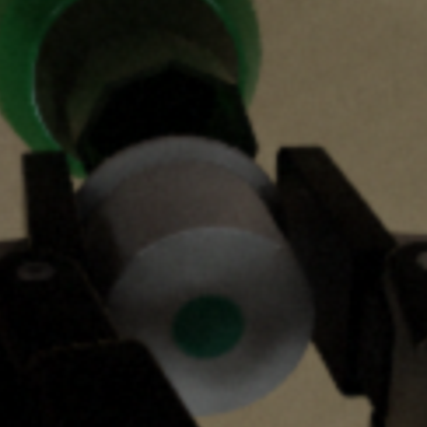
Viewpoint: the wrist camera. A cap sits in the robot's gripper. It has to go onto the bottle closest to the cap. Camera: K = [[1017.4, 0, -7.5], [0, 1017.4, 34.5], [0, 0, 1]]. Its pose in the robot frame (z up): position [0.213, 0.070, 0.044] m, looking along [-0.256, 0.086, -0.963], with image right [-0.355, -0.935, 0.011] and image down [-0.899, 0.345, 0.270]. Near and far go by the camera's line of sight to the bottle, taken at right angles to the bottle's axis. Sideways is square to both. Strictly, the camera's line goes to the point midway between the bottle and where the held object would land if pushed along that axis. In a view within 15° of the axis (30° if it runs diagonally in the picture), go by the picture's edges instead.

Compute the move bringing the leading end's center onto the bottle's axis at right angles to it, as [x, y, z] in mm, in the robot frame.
[12.5, -4.3, 0.0]

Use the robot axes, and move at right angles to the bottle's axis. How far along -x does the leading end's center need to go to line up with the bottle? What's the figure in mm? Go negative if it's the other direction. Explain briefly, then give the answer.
Move right ≈ 4.9 mm, along [0.05, -1.00, 0.00]
Move farther from the camera ≈ -12.3 mm, along [-1.00, -0.05, 0.00]
x: 4.9 × 0.05 + -12.3 × -1.0 = 12.5 mm
=> -12.5

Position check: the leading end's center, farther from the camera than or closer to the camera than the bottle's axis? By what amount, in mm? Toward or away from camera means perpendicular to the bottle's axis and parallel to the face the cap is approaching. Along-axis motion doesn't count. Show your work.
Leading end at (172, 239), bottle at (166, 147)
Gap along the axis ≈ 5.6 mm
Pushed straight on, it lands at (165, 223)
Its miss has a component of 70.1 px farther from the camera
Scale that way ≈ 5.7 px/mm
Offset = 70.1 / 5.7 = 12.3 mm
=> 12.3 mm farther

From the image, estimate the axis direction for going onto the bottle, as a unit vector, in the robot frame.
[0.00, 0.00, -1.00]

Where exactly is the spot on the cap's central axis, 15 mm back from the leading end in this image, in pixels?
(194, 292)

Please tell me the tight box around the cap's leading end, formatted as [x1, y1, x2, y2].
[58, 133, 284, 337]

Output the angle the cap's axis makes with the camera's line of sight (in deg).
32

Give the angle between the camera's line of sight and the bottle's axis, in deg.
24

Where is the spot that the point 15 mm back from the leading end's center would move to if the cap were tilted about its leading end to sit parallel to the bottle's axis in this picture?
(191, 287)
